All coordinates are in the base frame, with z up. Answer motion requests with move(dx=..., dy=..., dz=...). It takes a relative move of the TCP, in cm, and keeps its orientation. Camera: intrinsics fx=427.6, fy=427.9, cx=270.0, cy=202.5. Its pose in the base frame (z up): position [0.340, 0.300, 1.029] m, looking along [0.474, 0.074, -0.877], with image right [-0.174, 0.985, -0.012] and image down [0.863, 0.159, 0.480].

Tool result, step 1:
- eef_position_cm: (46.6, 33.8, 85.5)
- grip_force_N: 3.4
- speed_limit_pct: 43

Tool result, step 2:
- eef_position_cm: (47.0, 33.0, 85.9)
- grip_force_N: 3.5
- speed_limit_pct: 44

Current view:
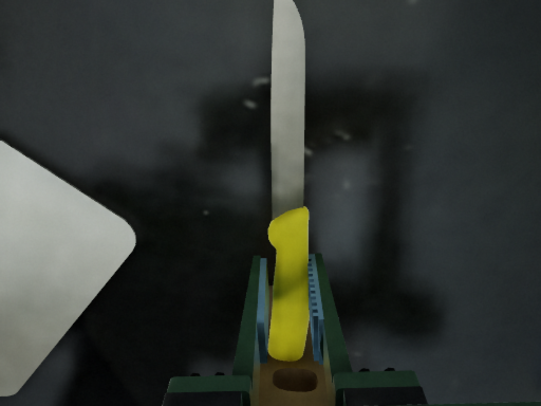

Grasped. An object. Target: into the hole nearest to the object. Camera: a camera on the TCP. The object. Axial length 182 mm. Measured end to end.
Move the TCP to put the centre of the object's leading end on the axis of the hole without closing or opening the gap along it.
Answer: move(dx=-0.1, dy=0.4, dz=1.3)

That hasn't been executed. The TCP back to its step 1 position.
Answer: move(dx=-0.4, dy=0.8, dz=-0.4)
